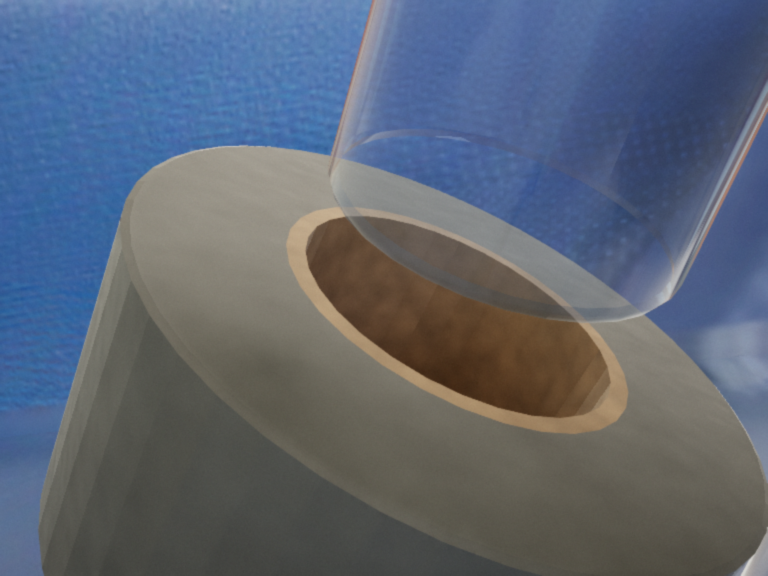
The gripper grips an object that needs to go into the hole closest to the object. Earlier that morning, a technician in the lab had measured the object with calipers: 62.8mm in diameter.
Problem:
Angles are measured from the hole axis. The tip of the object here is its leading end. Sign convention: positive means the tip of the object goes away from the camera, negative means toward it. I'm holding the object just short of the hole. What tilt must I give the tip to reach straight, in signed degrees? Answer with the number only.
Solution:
-9
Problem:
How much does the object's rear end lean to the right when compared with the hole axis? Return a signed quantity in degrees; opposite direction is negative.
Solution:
-7
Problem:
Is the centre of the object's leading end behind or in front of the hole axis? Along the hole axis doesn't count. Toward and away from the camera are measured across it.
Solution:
in front
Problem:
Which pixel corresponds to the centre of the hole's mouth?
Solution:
[461, 303]
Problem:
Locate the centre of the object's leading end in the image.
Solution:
[502, 214]
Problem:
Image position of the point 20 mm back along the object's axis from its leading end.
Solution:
[543, 106]
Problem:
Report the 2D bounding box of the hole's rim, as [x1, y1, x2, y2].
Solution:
[306, 216, 609, 416]
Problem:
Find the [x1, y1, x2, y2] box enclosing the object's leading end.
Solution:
[327, 135, 676, 325]
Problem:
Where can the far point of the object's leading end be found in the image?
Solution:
[530, 157]
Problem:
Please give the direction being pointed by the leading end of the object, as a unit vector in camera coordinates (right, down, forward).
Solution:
[-0.24, 0.81, 0.54]
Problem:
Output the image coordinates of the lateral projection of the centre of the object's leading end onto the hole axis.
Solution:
[512, 208]
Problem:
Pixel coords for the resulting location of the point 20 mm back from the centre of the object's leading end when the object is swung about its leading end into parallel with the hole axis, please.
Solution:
[559, 109]
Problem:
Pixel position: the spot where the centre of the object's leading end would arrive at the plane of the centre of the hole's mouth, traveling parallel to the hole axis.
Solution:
[449, 311]
